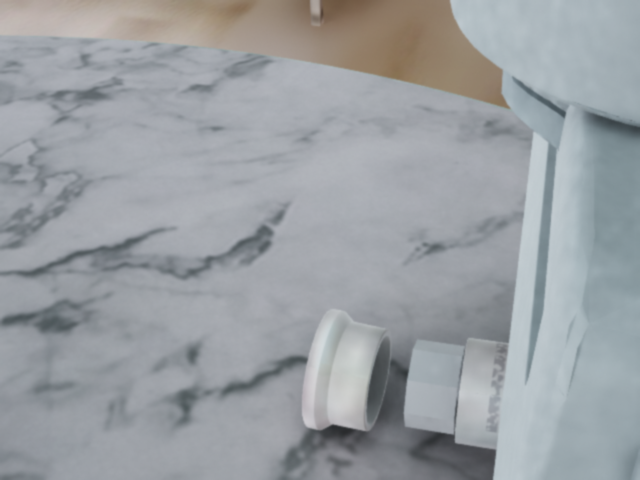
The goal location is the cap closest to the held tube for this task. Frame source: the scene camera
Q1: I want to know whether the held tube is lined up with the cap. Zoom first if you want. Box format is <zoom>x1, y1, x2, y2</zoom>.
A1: <zoom>320, 260, 540, 480</zoom>
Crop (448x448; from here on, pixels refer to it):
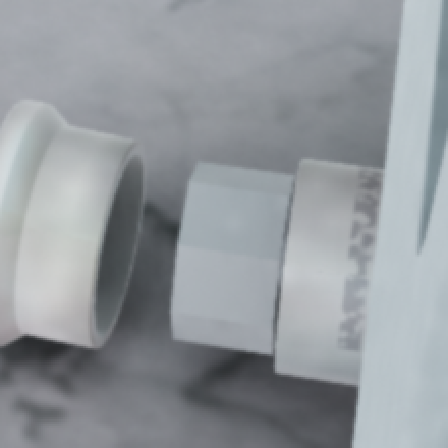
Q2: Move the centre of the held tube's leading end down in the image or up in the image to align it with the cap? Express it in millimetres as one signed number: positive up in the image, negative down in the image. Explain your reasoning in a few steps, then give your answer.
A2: Leading end at (185, 249), cap at (119, 244)
Gap along the axis ≈ 9.1 mm
Pushed straight in, it lands at (119, 235)
Its miss has a component of 8.6 px up in the image
Scale that way ≈ 7.38 px/mm
Offset = 8.6 / 7.38 = 1.2 mm
Answer: -1.2
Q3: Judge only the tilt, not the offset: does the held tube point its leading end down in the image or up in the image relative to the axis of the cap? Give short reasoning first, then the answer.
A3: Leading end at (185, 249)
20 mm back along its center line: (334, 271)
If it were straight, that would be at (332, 280)
The difference has a component of 9.3 px up in the image
At about 7.59 px/mm, that's 9.3 / 7.59 = 1.2 mm
Its back end leans asin(1.2 / 20) = 3° that way, so its leading end points down in the image
Answer: Down
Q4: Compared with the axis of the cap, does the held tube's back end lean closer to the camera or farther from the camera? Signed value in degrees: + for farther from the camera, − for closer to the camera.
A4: 3
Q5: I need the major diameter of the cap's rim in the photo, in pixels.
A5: 185 px
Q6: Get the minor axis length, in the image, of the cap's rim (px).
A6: 32 px
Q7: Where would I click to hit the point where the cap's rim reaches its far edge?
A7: (135, 247)
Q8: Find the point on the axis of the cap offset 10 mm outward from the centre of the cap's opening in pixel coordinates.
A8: (191, 259)
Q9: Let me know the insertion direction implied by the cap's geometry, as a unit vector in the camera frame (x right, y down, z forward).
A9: [-0.95, -0.17, 0.26]
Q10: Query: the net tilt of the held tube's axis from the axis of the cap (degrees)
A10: 5°
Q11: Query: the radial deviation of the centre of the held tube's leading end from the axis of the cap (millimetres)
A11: 1.6 mm
